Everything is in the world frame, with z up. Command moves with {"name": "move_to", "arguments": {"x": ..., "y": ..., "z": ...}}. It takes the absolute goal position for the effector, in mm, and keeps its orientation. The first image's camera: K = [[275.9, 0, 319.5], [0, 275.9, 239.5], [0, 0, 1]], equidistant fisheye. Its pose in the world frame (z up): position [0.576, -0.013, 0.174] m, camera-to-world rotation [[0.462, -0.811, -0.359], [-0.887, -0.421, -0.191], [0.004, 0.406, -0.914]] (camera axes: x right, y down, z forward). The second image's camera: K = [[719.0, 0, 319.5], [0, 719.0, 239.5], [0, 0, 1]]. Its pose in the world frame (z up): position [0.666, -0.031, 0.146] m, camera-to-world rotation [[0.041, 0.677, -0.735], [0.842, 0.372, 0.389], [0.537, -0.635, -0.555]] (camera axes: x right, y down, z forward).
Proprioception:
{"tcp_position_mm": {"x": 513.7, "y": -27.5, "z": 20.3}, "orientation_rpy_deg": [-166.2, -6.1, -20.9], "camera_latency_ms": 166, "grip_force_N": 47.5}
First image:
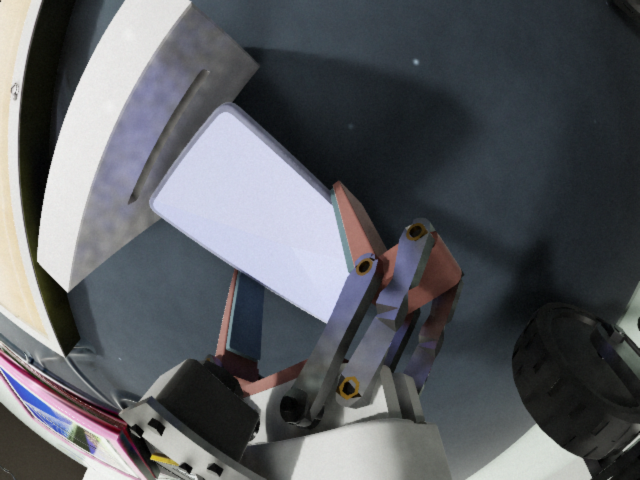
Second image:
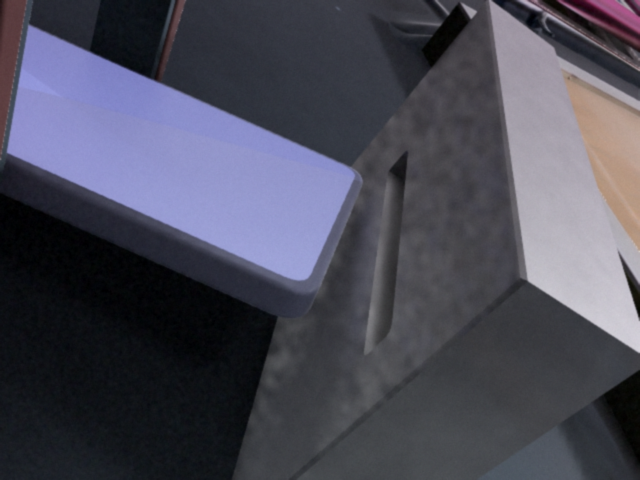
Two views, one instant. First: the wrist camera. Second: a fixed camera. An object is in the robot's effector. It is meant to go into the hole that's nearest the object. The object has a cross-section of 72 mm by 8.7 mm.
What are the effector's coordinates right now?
{"x": 513.7, "y": -27.5, "z": 20.3}
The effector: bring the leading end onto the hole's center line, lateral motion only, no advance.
{"name": "move_to", "arguments": {"x": 518.0, "y": -28.4, "z": 30.9}}
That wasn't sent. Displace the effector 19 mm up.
{"name": "move_to", "arguments": {"x": 513.7, "y": -27.5, "z": 39.3}}
